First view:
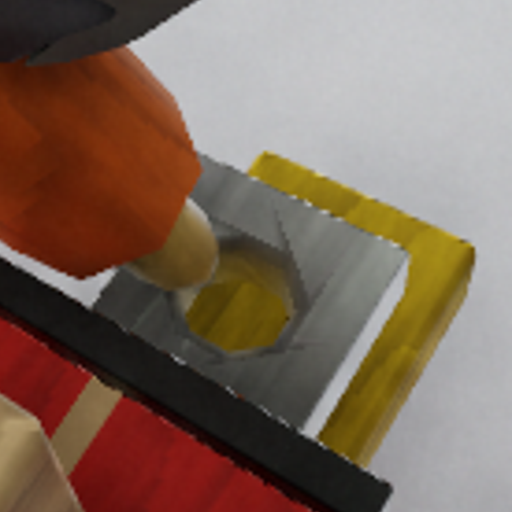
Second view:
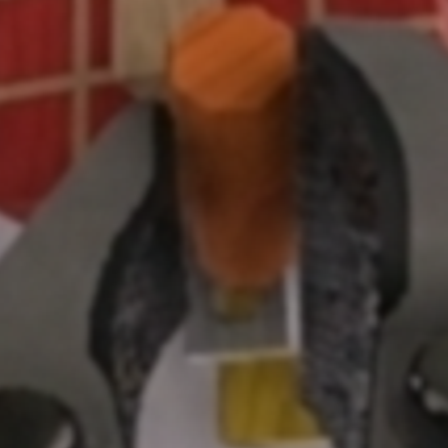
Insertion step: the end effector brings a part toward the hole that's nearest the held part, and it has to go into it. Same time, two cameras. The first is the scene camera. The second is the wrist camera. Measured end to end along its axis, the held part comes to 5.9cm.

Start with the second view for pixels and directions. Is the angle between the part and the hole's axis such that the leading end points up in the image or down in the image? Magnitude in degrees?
down, 12 deg
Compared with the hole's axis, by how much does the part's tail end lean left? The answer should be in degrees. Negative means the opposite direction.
-15
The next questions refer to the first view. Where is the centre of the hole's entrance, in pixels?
(235, 294)
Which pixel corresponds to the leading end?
(194, 266)
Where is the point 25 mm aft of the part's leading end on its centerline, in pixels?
(24, 113)
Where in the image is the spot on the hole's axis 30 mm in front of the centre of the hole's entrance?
(214, 69)
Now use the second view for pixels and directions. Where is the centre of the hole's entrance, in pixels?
(234, 292)
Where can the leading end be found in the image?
(252, 288)
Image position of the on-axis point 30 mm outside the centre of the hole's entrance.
(158, 246)
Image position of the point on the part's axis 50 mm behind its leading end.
(235, 101)
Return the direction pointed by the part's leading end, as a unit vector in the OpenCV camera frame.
[0.08, 0.50, 0.86]
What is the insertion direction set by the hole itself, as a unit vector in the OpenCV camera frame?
[0.34, 0.30, 0.89]
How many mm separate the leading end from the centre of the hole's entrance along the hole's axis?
1 mm
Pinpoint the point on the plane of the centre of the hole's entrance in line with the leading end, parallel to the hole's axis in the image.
(254, 290)
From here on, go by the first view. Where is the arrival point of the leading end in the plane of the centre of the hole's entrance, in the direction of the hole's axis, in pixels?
(195, 273)
